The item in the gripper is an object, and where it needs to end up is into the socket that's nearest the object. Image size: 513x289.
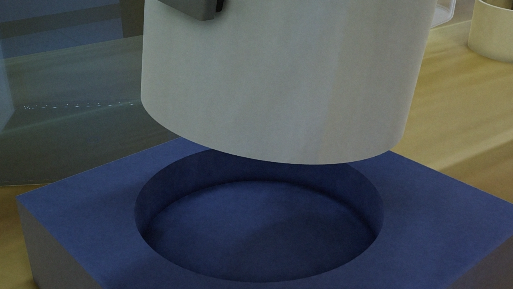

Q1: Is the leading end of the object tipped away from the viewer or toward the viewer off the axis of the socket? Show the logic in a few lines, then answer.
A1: If it were straight, the object would be seen about 67° from end-on
It's seen about 69° from end-on
Its top leans 69 - 67 = 2° away from the viewer, so its leading end points toward the viewer
=> toward
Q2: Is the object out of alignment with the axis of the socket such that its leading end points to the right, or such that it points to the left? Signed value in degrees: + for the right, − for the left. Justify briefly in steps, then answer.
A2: Leading end at (273, 102)
30 mm back along its center line: (287, 8)
If it were straight, that would be at (274, 8)
The difference has a component of 12.5 px to the right
At about 3.4 px/mm, that's 12.5 / 3.4 = 3.7 mm
Its top leans asin(3.7 / 30) = 7° that way, so its leading end points to the left
=> -7
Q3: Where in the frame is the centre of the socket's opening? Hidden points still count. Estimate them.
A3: (259, 200)
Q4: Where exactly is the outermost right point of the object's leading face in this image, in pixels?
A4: (401, 118)
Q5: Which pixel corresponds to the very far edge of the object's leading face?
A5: (272, 63)
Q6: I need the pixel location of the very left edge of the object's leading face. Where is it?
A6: (143, 86)
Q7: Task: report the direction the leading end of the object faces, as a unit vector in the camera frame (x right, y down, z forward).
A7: [-0.12, 0.90, 0.43]
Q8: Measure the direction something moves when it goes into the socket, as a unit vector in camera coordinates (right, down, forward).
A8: [0.00, 0.89, 0.46]
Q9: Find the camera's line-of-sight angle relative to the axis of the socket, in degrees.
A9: 57 degrees
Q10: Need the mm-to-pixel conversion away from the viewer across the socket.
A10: 1.6
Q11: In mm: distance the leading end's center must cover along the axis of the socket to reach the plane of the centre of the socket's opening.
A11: 35.8 mm
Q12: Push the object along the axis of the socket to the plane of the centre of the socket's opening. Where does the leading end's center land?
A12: (271, 198)
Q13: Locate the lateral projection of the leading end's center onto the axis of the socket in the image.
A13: (259, 104)
